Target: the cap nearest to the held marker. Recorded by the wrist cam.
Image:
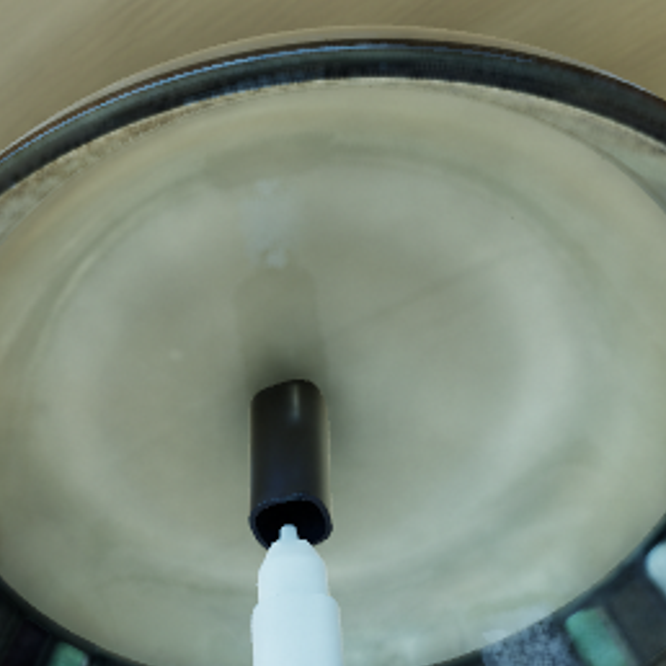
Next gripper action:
Tilt the held marker's back end 2 degrees to the left, pivoting on its leading end. Move the held marker 0.002 m away from the viewer. Then slide it straight in.

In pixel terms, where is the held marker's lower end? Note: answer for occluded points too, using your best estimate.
x=288, y=527

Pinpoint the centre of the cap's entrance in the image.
x=290, y=524

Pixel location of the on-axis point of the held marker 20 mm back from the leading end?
x=293, y=600

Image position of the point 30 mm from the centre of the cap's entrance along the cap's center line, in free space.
x=293, y=636

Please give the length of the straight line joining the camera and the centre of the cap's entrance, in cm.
21.9 cm

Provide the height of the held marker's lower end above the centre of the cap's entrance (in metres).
0.002

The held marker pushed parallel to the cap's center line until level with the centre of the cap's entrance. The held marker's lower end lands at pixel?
x=287, y=519
